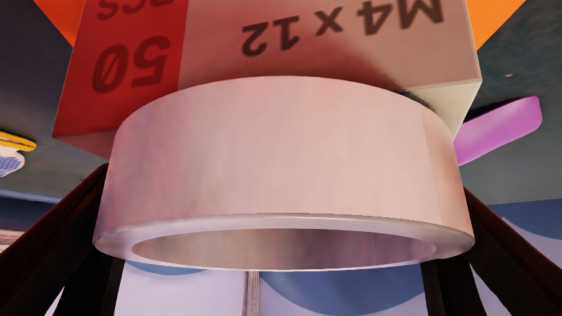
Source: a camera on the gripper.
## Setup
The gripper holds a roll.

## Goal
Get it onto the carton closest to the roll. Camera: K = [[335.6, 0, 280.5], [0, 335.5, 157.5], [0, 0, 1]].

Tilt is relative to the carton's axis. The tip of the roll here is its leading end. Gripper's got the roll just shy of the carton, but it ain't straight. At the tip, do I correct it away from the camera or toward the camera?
Toward
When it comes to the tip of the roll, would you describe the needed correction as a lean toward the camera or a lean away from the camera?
Toward
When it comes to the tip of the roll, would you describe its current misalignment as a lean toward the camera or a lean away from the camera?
Away
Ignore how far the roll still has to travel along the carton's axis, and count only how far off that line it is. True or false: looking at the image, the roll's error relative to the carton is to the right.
True
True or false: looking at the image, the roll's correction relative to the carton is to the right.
False
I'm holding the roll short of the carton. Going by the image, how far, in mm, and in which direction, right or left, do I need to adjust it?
5.7 mm, left
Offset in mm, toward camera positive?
2.4 mm
